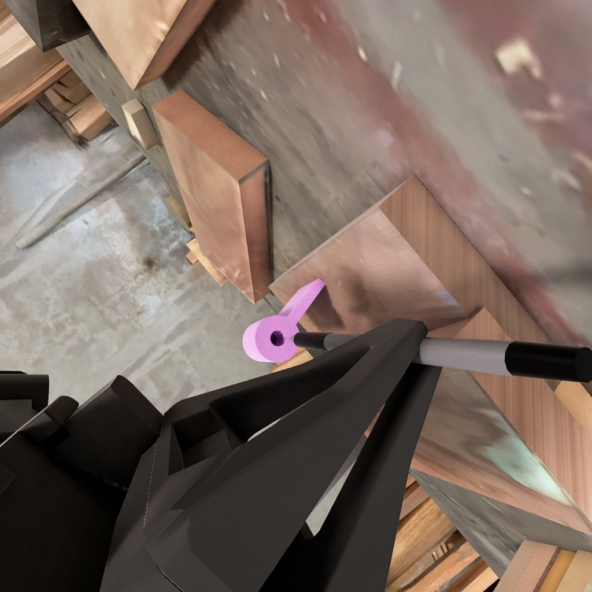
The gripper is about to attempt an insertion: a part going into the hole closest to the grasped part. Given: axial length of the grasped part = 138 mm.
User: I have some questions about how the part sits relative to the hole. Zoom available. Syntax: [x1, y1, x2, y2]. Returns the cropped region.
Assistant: [230, 290, 330, 390]
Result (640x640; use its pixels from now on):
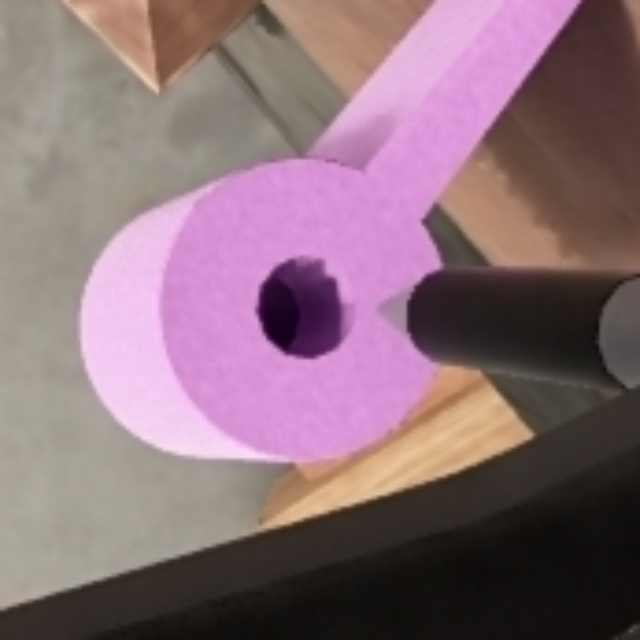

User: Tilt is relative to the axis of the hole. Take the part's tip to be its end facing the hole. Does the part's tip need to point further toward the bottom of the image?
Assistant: Yes

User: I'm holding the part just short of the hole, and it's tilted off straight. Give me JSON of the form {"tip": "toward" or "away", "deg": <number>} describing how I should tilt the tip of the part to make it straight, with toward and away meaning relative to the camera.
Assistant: {"tip": "away", "deg": 5}

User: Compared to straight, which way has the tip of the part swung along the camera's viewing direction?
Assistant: Toward the camera

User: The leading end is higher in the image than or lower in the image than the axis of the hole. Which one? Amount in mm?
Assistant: Lower, 1.3 mm

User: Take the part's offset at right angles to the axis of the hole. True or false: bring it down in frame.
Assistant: False

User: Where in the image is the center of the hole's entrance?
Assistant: [306, 307]

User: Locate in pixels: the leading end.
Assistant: [381, 309]

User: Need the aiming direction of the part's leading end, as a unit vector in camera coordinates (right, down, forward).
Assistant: [-0.39, 0.07, 0.92]

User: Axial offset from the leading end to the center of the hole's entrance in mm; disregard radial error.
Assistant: 19.1 mm

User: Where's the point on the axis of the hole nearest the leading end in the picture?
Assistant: [368, 295]

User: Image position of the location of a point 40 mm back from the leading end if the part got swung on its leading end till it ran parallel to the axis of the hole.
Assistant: [559, 280]

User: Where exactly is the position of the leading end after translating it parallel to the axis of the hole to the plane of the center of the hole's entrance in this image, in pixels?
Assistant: [318, 320]

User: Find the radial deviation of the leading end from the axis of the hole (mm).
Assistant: 1.6 mm

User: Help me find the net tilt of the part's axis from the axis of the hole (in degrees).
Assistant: 7°
